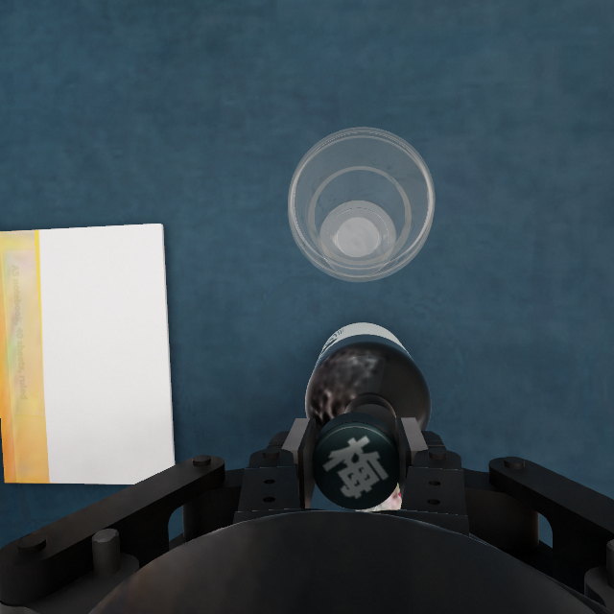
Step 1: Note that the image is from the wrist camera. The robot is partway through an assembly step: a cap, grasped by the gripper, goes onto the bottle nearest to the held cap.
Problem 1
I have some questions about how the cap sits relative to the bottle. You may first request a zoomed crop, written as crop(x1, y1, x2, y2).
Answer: crop(270, 370, 450, 550)
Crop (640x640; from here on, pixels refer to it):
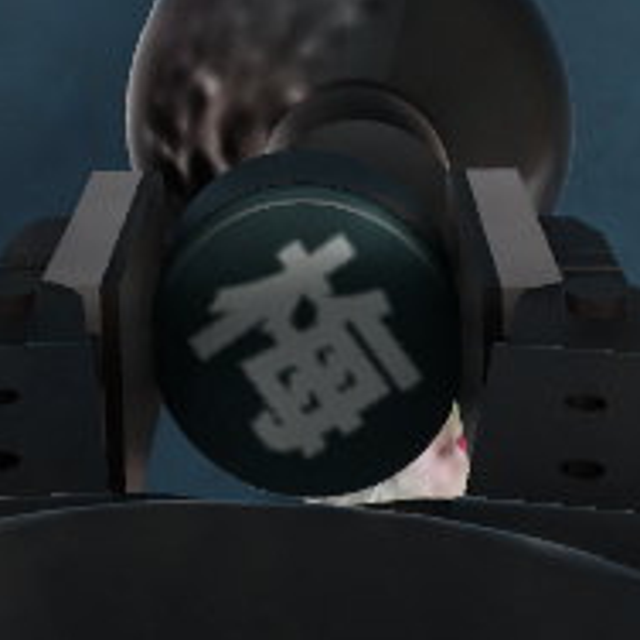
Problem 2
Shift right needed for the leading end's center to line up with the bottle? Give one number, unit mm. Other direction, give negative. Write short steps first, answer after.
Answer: Leading end at (307, 294), bottle at (359, 220)
Gap along the axis ≈ 32.6 mm
Pushed straight on, it lands at (305, 203)
Its miss has a component of 52.5 px left
Scale that way ≈ 8.43 px/mm
Offset = 52.5 / 8.43 = 6.2 mm
Answer: +6.2
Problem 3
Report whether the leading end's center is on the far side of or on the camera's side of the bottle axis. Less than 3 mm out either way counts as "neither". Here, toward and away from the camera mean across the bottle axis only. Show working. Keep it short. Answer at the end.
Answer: Leading end at (307, 294), bottle at (359, 220)
Gap along the axis ≈ 32.6 mm
Pushed straight on, it lands at (305, 203)
Its miss has a component of 19.0 px towards the camera
Scale that way ≈ 8.35 px/mm
Offset = 19.0 / 8.35 = 2.3 mm
Answer: neither
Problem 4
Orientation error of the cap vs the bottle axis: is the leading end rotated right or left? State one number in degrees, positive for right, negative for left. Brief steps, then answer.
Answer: Leading end at (307, 294)
10 mm back along its center line: (306, 327)
If it were straight, that would be at (307, 328)
The difference has a component of 1.1 px left
At about 10.46 px/mm, that's 1.1 / 10.46 = 0.1 mm
Its rear end leans asin(0.1 / 10) = 1° that way, so its leading end points right
Answer: +1
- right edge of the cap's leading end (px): (455, 289)
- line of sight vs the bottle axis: 16 degrees
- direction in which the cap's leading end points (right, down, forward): [0.10, -0.03, 0.99]
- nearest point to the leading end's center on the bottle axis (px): (370, 314)
